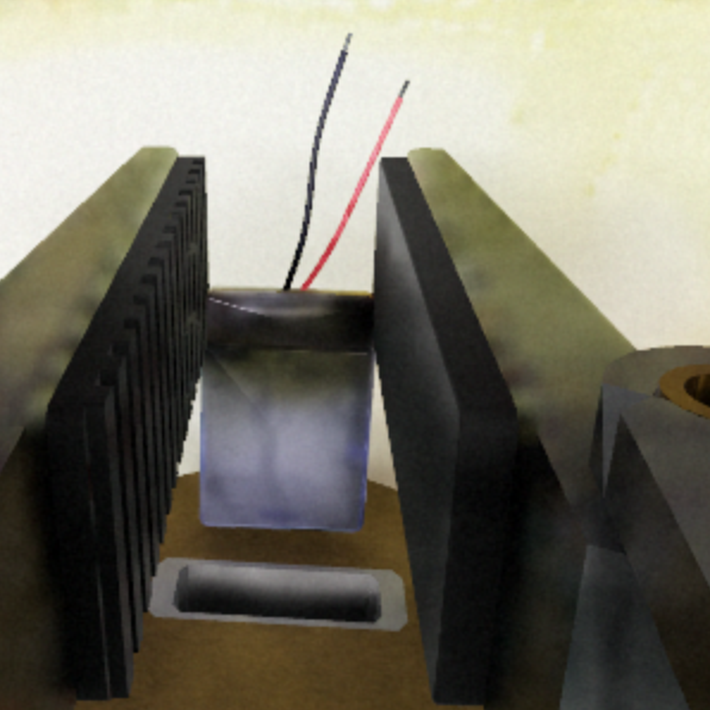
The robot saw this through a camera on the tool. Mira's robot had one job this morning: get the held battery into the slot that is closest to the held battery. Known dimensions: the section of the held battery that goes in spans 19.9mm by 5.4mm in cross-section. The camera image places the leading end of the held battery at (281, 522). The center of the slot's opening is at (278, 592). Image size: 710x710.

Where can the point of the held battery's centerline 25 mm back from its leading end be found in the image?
(289, 324)
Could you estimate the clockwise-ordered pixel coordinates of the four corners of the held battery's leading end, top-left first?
(202, 510), (360, 516), (363, 536), (198, 529)
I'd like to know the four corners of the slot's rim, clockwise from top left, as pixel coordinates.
(180, 563), (378, 574), (382, 623), (170, 611)
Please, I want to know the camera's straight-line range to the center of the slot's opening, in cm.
11.4 cm
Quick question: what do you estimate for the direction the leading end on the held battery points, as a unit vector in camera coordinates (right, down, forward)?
[-0.04, 0.94, 0.33]
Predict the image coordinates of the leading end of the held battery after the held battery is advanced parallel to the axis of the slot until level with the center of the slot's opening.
(280, 534)
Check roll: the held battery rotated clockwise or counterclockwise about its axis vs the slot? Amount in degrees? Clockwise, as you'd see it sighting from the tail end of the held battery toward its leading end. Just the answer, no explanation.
0.7° counterclockwise
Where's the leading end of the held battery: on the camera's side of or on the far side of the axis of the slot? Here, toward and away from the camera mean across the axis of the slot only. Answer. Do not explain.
Far side
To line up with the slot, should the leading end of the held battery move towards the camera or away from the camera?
Towards
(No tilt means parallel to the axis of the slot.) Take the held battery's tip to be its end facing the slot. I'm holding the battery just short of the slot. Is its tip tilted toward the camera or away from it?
Toward the camera.
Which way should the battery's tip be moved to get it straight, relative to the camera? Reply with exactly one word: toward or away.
away
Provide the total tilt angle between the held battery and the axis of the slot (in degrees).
8.6
